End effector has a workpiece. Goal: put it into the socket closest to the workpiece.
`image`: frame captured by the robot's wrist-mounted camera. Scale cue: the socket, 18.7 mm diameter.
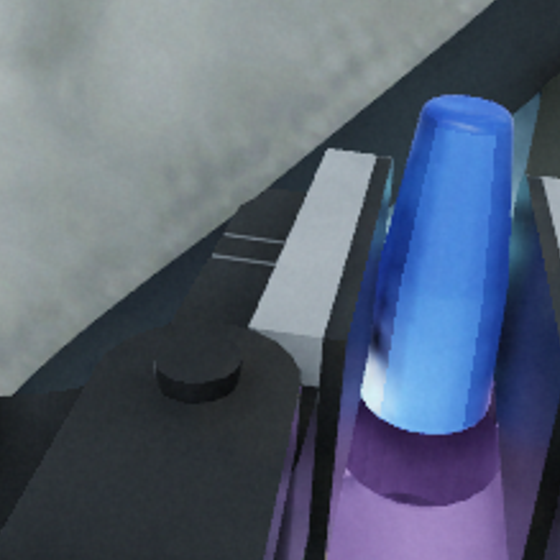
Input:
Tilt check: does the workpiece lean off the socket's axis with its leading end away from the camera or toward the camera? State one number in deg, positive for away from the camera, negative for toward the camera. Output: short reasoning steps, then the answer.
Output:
If it were straight, the workpiece would be seen about 47° from end-on
It's seen about 55° from end-on
Its rear end leans 55 - 47 = 8° away from the camera, so its leading end points toward the camera
Final answer: -8
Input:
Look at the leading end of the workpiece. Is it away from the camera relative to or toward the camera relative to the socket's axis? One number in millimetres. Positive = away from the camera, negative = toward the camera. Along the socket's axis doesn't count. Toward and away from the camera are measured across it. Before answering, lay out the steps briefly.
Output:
Leading end at [424, 395], socket at [419, 438]
Gap along the axis ≈ 4.0 mm
Pushed straight in, it lands at [419, 421]
Its miss has a component of 17.0 px away from the camera
Scale that way ≈ 6.47 px/mm
Offset = 17.0 / 6.47 = 2.6 mm
Final answer: 2.6
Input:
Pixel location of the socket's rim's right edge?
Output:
[502, 454]
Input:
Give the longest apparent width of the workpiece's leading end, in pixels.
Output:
131 px
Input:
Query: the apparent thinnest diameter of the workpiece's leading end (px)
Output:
75 px
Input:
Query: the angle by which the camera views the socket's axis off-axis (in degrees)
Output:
44°
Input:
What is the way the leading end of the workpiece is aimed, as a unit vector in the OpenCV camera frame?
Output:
[-0.12, 0.90, 0.41]
